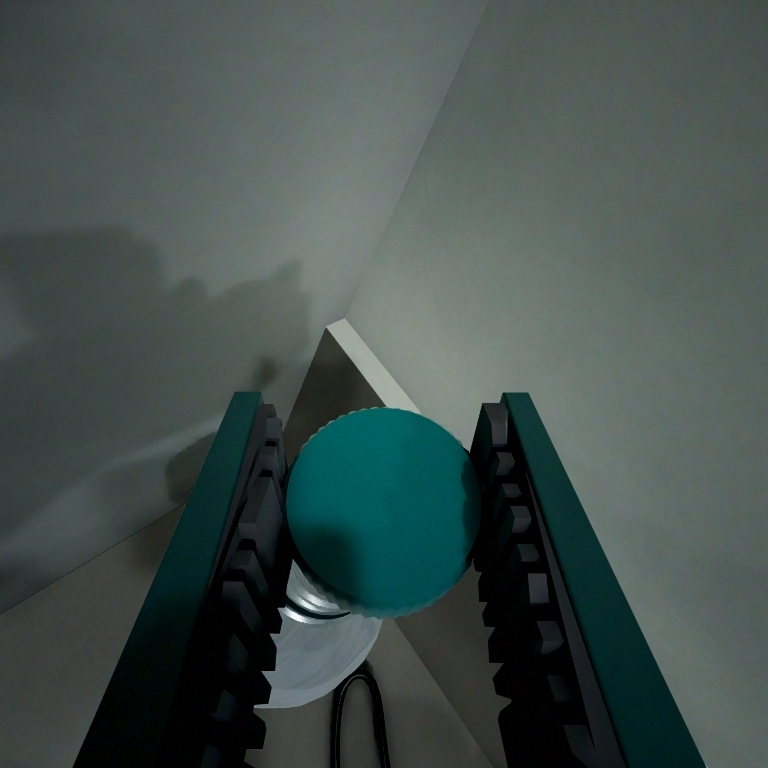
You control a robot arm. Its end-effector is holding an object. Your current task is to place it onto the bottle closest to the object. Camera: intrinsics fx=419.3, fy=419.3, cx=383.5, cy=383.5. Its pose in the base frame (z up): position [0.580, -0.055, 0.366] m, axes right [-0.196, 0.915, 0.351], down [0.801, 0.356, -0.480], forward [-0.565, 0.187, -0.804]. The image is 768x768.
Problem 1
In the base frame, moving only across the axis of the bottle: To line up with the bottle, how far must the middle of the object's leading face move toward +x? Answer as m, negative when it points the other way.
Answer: 0.0000
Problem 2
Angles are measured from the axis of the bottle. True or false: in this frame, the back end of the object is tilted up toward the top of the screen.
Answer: True
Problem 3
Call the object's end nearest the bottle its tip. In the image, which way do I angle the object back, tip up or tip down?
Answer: Tip up
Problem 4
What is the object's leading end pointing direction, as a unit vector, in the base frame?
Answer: [-0.03, 0.33, -0.94]
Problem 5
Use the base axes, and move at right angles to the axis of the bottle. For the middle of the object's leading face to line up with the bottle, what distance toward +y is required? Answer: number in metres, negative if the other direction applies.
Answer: -0.0004
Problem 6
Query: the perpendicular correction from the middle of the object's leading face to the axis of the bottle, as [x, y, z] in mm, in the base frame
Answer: [0.0, -0.4, 0.0]
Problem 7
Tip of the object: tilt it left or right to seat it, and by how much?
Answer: Left by 19°
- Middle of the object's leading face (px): [382, 515]
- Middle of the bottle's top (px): [341, 540]
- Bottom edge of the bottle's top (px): [338, 612]
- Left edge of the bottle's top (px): [277, 535]
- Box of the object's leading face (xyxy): [290, 432, 474, 619]
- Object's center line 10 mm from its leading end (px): [384, 496]
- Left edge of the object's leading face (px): [290, 515]
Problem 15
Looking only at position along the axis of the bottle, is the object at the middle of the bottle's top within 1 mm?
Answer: No
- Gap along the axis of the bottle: 0.0250 m
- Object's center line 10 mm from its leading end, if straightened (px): [405, 500]
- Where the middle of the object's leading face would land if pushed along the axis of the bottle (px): [343, 540]
